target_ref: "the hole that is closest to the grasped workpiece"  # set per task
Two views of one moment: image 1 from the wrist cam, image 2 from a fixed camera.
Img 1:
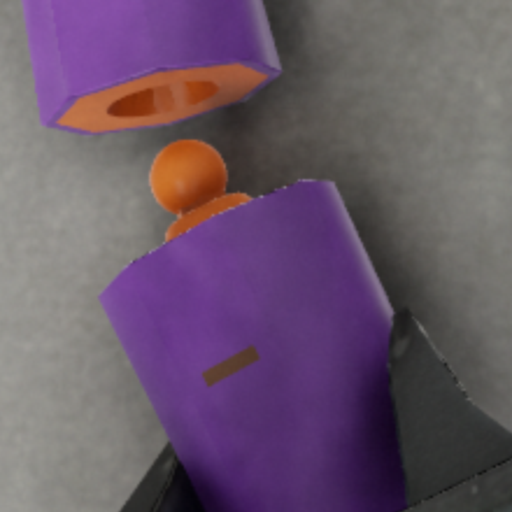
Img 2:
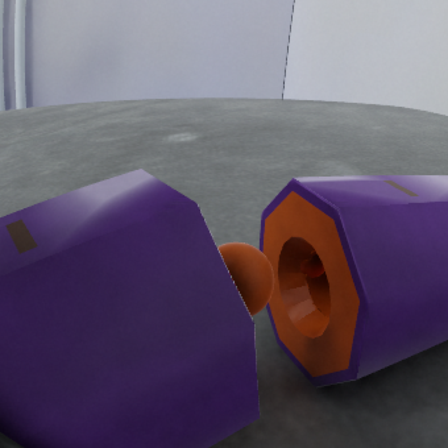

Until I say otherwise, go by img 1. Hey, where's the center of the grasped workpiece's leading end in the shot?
(172, 144)
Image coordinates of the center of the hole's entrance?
(163, 98)
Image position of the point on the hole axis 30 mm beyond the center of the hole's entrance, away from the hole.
(207, 294)
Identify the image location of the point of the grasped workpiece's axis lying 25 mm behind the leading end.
(248, 300)
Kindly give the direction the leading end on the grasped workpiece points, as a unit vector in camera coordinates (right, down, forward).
[-0.46, -0.86, 0.22]
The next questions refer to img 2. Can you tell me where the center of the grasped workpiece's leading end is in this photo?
(265, 268)
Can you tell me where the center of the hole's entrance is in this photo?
(302, 287)
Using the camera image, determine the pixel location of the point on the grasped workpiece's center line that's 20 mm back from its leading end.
(147, 320)
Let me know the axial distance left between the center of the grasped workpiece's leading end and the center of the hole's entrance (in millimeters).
8.6 mm
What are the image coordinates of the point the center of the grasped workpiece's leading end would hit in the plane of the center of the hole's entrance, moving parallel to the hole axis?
(314, 258)
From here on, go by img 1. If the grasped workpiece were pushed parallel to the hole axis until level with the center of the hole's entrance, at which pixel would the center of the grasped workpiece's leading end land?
(159, 87)
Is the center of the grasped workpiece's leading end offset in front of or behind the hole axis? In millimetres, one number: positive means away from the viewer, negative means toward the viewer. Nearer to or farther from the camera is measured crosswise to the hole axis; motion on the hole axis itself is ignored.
-7.3
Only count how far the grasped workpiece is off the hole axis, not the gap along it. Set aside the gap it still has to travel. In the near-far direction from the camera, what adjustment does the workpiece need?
Move it farther from the camera.
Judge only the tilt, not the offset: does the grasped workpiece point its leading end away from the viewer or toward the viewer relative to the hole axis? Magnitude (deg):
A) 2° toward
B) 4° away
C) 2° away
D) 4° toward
C
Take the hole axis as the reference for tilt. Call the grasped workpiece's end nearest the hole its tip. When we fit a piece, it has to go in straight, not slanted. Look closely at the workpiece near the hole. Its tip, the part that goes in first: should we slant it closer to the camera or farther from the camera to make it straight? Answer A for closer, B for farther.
A
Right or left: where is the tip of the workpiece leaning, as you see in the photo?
left
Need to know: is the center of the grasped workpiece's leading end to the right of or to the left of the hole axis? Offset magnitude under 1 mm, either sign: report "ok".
ok
